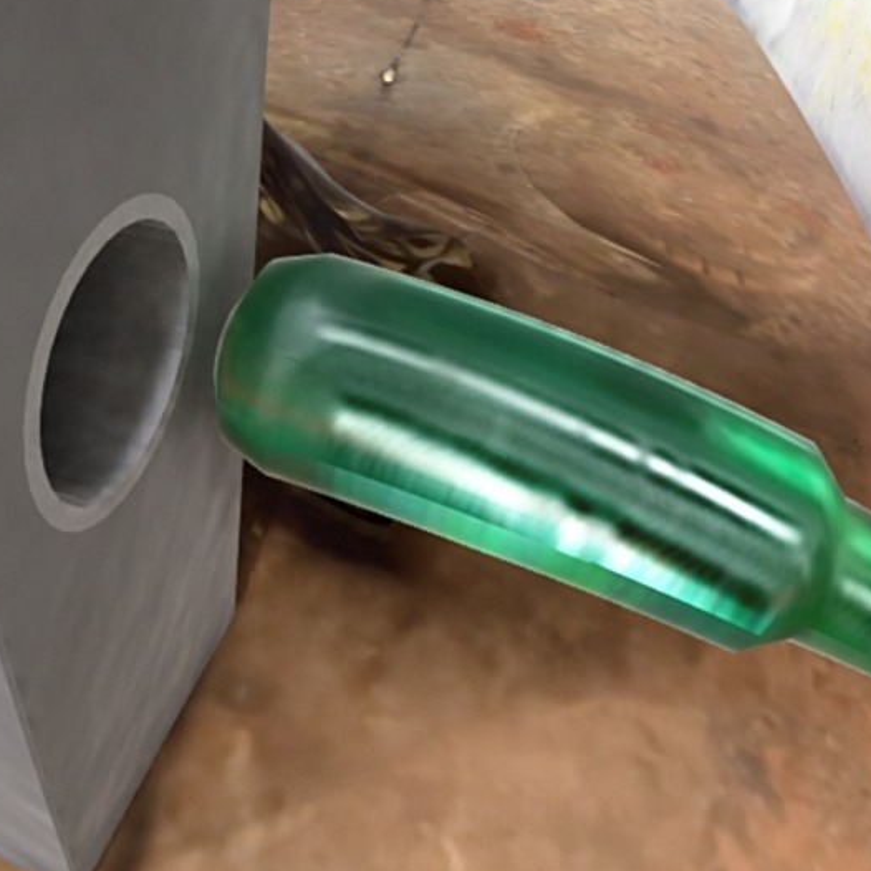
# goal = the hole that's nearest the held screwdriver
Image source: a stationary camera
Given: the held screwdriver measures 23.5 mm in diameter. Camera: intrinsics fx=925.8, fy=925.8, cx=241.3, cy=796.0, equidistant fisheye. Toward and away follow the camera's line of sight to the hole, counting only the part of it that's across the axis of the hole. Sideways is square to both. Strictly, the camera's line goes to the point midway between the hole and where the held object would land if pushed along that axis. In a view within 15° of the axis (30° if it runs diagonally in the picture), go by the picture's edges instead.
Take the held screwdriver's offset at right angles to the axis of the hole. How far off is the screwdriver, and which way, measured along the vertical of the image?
5 mm toward the top
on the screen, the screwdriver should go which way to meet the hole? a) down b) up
a
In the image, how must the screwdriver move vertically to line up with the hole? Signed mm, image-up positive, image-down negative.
-5 mm
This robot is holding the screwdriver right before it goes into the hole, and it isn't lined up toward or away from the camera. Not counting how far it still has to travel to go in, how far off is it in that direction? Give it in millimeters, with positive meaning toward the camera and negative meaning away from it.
-17 mm
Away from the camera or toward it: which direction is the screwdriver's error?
Away from the camera.
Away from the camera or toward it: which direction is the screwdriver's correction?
Toward the camera.
